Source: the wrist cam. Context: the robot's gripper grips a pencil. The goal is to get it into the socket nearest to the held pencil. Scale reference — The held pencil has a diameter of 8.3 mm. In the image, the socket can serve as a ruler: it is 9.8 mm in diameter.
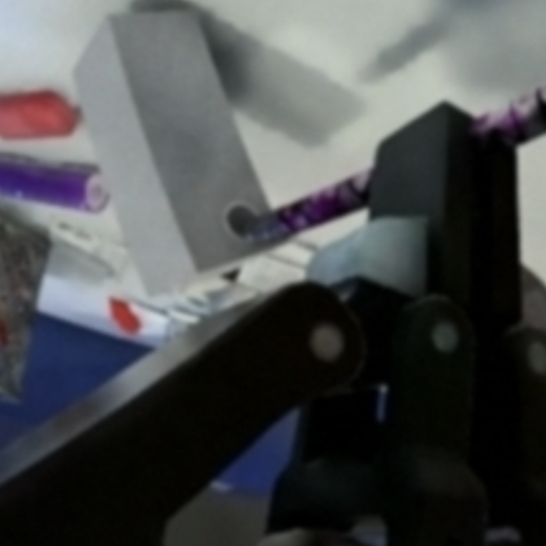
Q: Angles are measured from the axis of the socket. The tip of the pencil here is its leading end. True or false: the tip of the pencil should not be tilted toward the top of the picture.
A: True
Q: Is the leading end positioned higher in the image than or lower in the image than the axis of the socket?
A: lower
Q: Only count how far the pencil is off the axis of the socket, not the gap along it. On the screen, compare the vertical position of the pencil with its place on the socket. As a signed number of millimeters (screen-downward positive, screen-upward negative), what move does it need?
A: -4.7 mm
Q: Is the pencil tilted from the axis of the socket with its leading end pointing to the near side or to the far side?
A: far side
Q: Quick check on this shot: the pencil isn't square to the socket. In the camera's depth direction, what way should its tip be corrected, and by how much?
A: Toward the camera, 3°
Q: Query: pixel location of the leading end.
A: (257, 232)
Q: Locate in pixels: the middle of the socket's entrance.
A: (242, 221)
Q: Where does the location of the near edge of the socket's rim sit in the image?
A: (229, 228)
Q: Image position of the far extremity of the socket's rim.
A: (255, 214)
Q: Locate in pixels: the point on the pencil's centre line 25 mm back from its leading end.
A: (303, 215)
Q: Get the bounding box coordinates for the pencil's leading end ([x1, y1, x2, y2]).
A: [243, 218, 270, 247]
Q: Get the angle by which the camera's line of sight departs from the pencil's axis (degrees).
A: 29
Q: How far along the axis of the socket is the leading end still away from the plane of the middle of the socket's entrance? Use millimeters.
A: 6.6 mm
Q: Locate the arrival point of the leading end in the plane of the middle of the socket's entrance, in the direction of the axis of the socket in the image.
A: (246, 238)
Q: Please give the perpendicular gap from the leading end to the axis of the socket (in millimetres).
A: 5.1
